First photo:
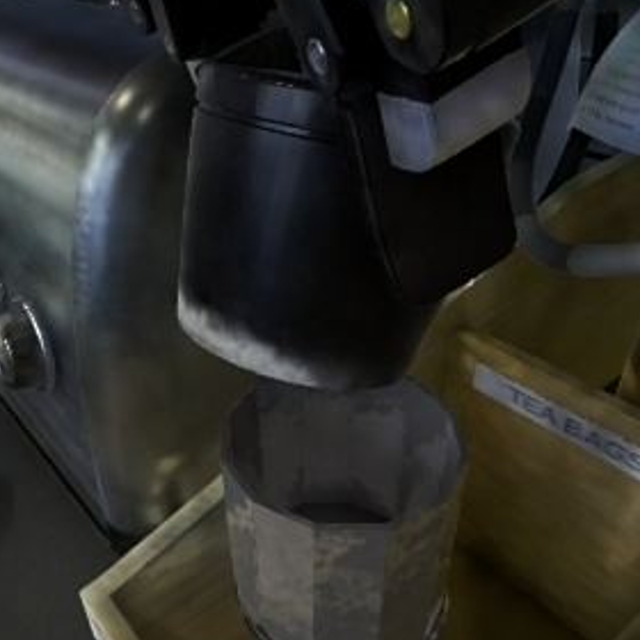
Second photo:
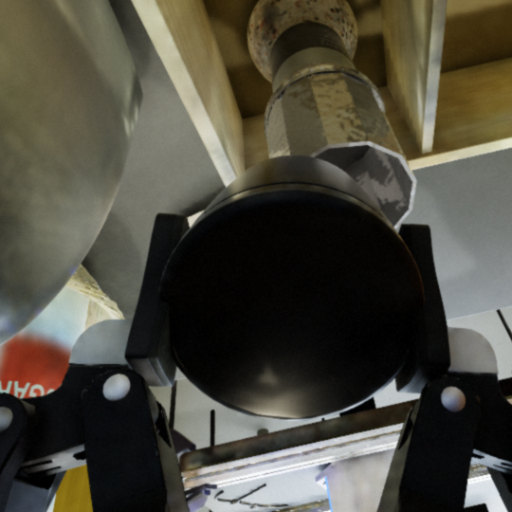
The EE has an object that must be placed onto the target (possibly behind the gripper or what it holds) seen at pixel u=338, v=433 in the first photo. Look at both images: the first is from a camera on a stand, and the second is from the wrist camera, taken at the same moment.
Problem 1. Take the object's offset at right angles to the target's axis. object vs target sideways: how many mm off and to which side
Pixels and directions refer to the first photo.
10 mm, left
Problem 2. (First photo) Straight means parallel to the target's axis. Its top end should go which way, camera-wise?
Toward the camera.
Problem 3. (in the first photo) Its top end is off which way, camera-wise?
Away from the camera.
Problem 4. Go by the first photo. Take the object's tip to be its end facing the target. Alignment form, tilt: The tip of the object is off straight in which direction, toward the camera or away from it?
The tip is off straight by 16° toward the camera.
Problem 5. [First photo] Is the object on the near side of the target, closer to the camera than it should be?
No
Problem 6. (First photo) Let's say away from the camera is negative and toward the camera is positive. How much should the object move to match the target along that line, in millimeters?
+16 mm
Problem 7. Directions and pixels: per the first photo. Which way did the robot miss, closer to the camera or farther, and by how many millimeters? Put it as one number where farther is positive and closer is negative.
+16 mm
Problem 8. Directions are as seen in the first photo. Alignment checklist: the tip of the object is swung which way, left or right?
left
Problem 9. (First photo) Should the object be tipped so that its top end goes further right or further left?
left
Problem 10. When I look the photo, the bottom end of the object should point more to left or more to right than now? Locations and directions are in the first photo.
right
